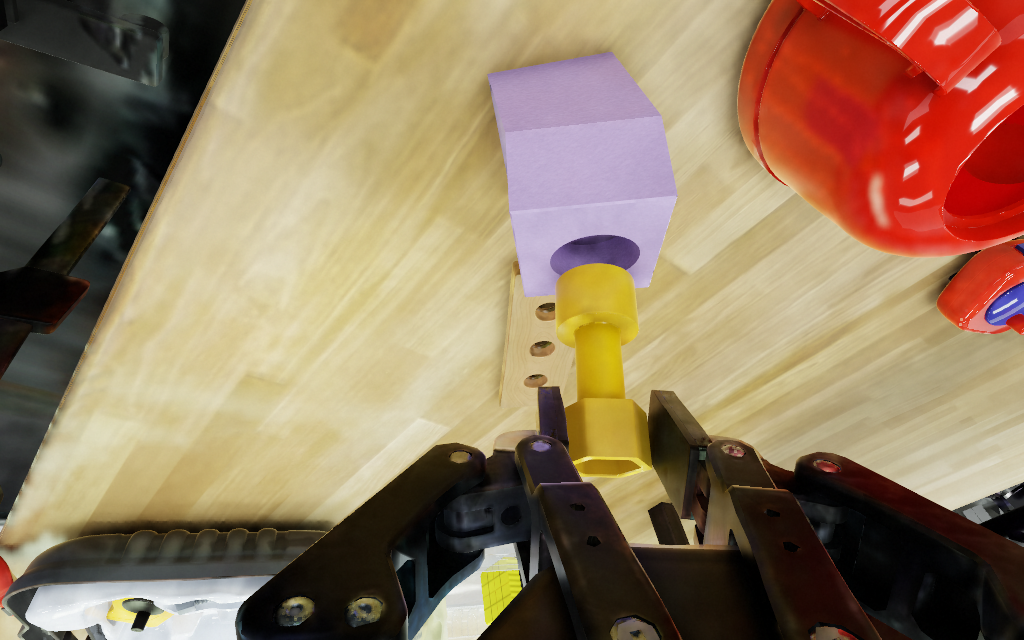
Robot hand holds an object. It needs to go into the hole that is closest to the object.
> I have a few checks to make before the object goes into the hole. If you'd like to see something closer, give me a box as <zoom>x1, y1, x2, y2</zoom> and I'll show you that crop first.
<zoom>440, 220, 820, 600</zoom>
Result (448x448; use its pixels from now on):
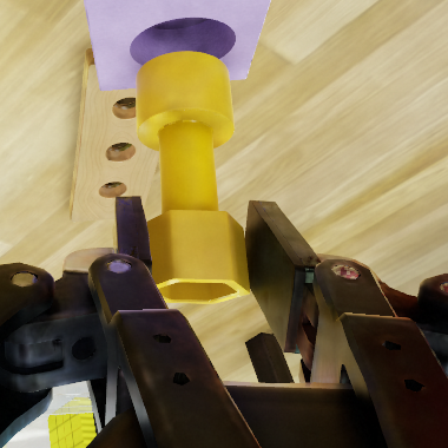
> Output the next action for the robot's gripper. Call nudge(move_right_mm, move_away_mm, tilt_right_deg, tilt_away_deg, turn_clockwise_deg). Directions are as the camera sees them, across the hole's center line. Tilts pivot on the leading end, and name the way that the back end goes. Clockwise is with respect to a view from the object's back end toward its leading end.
nudge(1.2, -15.9, 3, 7, 0)
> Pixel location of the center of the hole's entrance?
(182, 46)
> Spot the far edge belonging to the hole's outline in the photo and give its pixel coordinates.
(184, 69)
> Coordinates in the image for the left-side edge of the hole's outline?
(129, 53)
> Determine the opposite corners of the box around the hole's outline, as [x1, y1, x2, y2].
[129, 17, 235, 70]
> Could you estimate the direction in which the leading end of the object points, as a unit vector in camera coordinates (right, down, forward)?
[0.03, -0.87, 0.49]
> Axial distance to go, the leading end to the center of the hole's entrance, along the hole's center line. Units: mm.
2.1 mm
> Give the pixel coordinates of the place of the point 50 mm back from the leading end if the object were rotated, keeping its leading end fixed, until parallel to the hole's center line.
(200, 238)
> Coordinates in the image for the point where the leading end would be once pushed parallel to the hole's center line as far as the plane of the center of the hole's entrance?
(181, 71)
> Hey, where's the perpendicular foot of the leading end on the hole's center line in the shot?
(183, 52)
